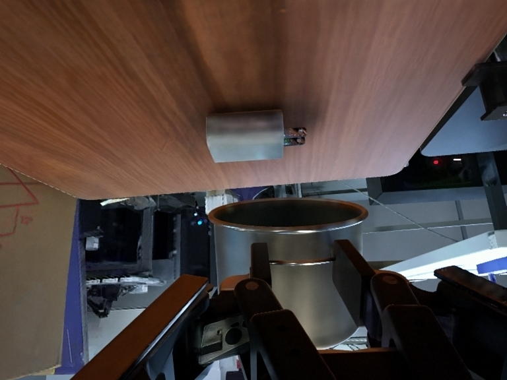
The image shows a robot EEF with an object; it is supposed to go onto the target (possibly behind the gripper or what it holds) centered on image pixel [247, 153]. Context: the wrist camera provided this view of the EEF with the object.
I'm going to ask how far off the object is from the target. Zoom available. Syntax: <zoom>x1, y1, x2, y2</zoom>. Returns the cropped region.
<zoom>130, 40, 430, 340</zoom>
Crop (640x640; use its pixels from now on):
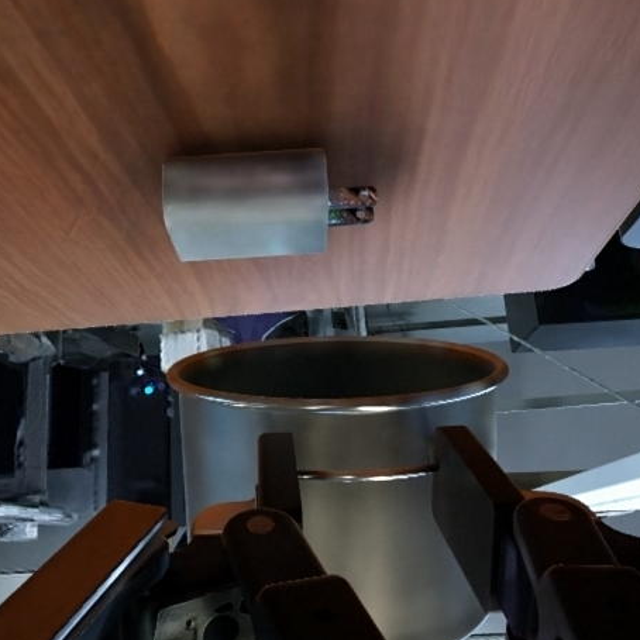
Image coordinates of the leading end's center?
[333, 360]
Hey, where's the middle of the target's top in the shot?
[249, 242]
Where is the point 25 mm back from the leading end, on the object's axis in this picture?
[335, 444]
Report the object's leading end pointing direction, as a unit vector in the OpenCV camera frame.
[-0.04, -0.99, -0.13]
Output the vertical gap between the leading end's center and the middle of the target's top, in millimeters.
39
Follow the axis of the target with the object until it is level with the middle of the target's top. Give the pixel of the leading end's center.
[324, 236]
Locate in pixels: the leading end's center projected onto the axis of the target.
[254, 365]
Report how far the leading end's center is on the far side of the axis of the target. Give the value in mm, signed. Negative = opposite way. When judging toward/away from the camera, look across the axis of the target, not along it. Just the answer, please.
-1
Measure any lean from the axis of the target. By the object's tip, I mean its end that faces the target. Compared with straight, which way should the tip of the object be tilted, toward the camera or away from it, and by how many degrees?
Away from the camera, 24°
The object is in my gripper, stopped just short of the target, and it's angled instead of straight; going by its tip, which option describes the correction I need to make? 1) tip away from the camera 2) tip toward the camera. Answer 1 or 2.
1
